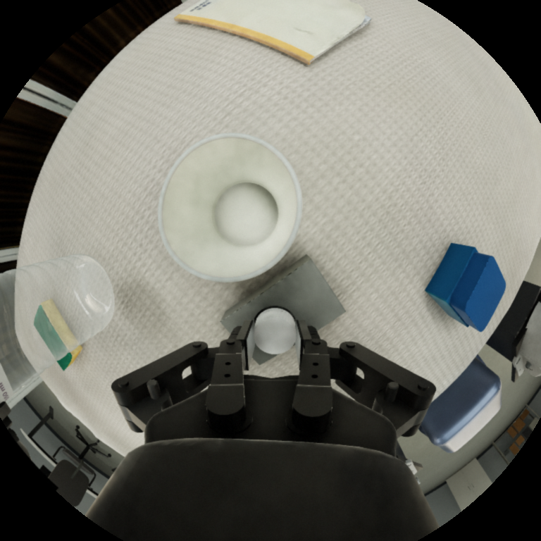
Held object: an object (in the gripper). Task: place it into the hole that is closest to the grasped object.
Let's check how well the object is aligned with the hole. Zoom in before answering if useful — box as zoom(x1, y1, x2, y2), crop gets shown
zoom(230, 280, 330, 380)
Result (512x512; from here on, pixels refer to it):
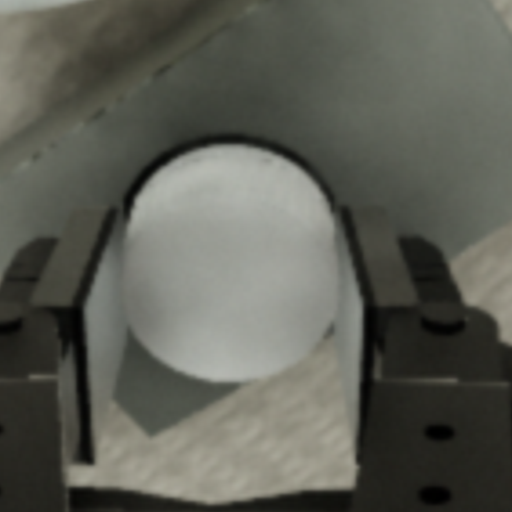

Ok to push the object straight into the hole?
Yes. It's lined up and straight, so slide it straight in.

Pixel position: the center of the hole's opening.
(229, 236)

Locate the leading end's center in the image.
(231, 239)

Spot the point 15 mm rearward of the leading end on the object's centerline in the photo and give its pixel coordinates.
(228, 284)

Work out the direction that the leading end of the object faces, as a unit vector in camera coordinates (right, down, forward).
[0.04, -0.19, 0.98]

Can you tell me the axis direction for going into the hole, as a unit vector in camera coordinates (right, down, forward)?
[0.02, -0.21, 0.98]

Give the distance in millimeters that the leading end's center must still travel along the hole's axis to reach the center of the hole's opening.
1.3 mm

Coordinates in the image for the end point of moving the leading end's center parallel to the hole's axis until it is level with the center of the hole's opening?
(231, 236)

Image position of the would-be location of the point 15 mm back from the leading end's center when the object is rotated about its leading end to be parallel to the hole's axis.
(231, 287)

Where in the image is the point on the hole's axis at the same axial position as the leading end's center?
(229, 240)
